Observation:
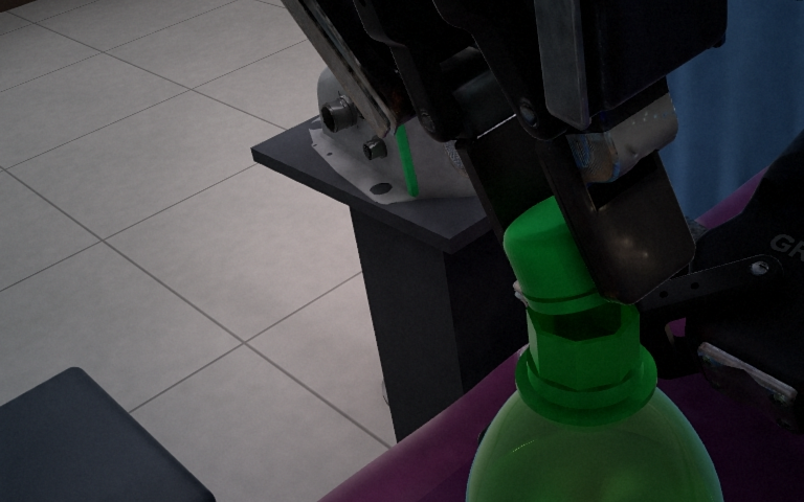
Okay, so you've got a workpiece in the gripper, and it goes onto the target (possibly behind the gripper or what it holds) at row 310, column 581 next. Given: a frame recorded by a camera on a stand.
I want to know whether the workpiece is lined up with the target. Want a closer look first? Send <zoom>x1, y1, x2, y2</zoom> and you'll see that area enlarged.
<zoom>460, 180, 720, 440</zoom>
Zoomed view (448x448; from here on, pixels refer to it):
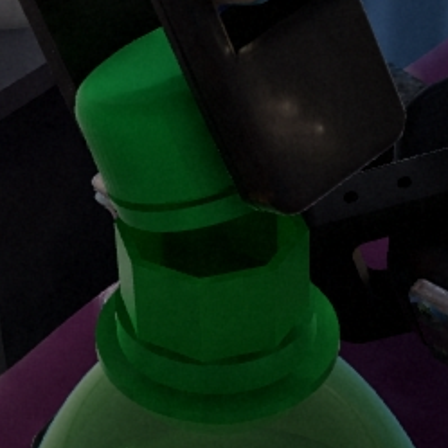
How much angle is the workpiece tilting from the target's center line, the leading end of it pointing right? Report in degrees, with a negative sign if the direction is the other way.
18
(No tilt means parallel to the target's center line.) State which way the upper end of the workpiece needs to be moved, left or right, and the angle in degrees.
Right, 18 degrees
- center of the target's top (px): (210, 224)
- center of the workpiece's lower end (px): (225, 167)
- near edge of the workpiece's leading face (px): (221, 222)
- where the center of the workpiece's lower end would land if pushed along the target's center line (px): (227, 213)
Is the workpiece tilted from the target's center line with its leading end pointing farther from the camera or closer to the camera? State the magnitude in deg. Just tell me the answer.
10 degrees closer
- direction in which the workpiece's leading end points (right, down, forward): [0.41, 0.86, 0.31]
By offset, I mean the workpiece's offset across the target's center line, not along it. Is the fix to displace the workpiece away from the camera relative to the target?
No
